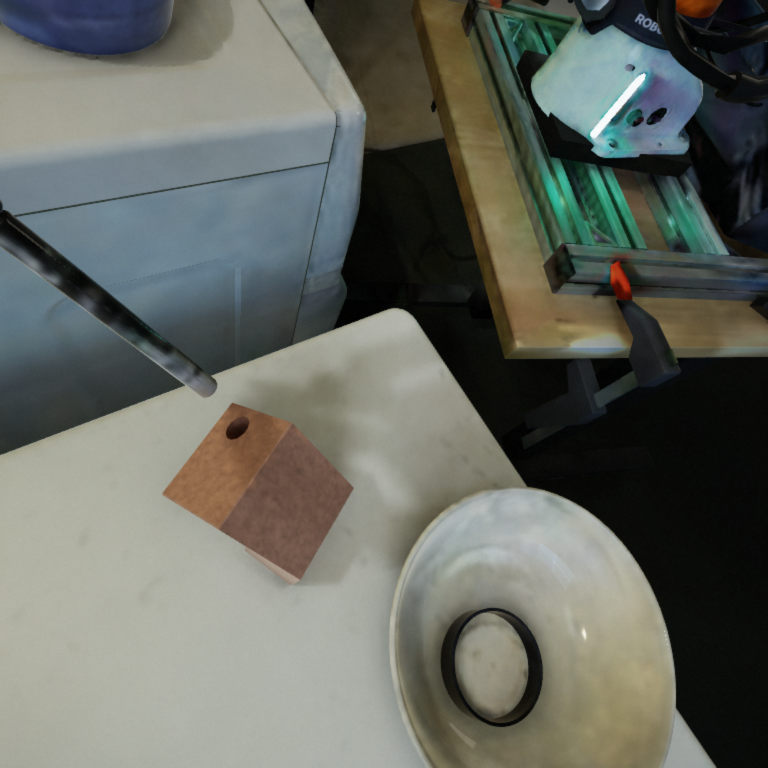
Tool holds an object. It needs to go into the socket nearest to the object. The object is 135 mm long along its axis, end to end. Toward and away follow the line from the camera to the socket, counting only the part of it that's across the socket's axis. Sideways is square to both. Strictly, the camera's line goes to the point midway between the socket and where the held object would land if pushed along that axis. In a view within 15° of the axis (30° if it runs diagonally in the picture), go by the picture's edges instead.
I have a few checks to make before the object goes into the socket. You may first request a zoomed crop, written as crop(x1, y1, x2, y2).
crop(140, 320, 310, 490)
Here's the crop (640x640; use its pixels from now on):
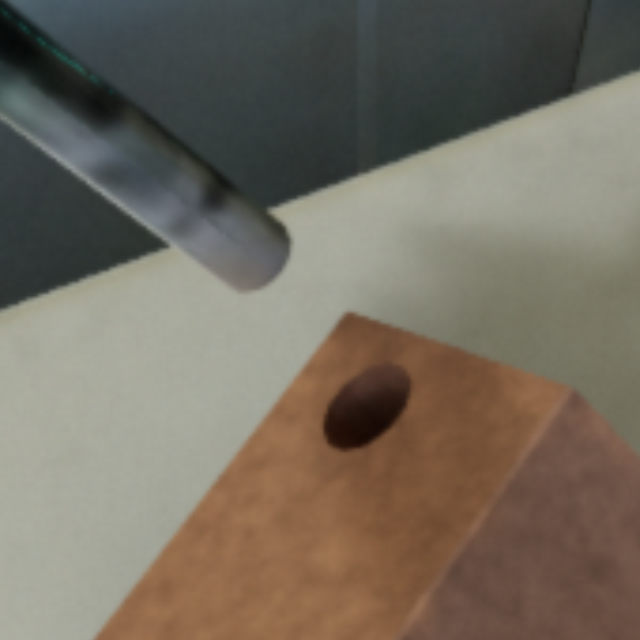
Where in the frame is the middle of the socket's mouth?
[366, 406]
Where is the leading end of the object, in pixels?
[264, 263]
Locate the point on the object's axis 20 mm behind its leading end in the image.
[123, 153]
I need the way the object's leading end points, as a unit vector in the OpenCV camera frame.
[0.39, 0.53, 0.75]
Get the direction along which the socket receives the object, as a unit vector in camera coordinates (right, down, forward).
[0.38, 0.60, 0.70]
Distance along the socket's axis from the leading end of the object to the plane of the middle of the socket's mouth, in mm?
18 mm
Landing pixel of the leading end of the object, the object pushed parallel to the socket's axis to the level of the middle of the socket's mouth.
[368, 359]
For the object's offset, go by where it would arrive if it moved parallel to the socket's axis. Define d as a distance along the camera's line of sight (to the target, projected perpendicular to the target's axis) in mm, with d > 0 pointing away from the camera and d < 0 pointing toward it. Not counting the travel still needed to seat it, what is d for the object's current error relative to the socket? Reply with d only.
6
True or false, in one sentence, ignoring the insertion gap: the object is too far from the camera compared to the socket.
True, it is too far from the camera.
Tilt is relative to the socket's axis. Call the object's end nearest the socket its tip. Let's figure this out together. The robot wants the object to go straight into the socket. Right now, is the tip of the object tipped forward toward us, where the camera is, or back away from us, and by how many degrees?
Back away from us, 3.0 degrees.
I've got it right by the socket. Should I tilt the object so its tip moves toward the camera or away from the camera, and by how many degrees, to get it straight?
Tip toward the camera, 3.0°
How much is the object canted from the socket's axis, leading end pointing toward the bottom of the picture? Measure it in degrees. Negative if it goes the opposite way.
-4.3
